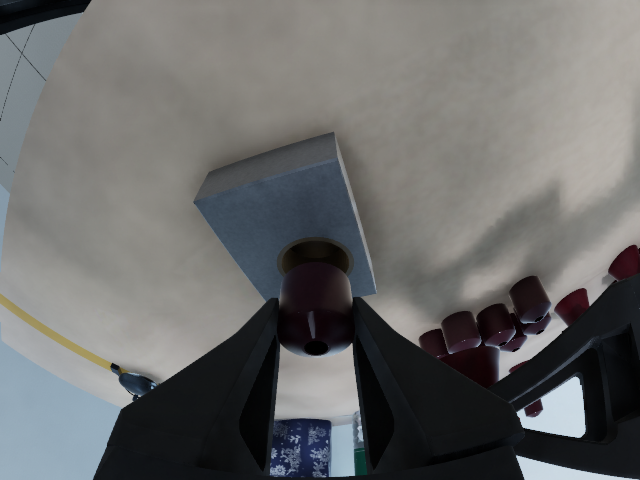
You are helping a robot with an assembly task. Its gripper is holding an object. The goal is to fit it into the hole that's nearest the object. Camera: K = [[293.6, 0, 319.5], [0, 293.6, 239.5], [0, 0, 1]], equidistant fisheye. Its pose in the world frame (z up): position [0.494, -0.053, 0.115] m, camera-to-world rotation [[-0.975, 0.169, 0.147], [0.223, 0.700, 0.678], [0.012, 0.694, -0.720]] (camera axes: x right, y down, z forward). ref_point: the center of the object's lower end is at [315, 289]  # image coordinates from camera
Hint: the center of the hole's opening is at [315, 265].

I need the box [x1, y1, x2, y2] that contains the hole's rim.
[281, 240, 349, 285]
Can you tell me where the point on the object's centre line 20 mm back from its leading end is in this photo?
[315, 323]
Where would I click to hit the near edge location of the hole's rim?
[315, 240]
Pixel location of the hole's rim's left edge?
[281, 265]
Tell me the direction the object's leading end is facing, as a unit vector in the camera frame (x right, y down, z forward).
[-0.02, -0.53, 0.85]
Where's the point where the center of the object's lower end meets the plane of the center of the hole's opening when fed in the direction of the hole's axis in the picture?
[315, 264]
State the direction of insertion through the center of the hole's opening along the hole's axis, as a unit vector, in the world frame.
[0.00, 0.00, -1.00]
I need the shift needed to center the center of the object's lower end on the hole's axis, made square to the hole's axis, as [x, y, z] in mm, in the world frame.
[0.2, 0.5, 0.0]
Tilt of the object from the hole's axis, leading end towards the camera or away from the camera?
away
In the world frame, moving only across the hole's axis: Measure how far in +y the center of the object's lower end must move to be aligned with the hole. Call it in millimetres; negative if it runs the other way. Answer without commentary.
1
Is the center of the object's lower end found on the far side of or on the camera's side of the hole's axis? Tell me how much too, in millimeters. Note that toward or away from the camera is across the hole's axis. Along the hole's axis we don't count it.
1 mm to the camera's side
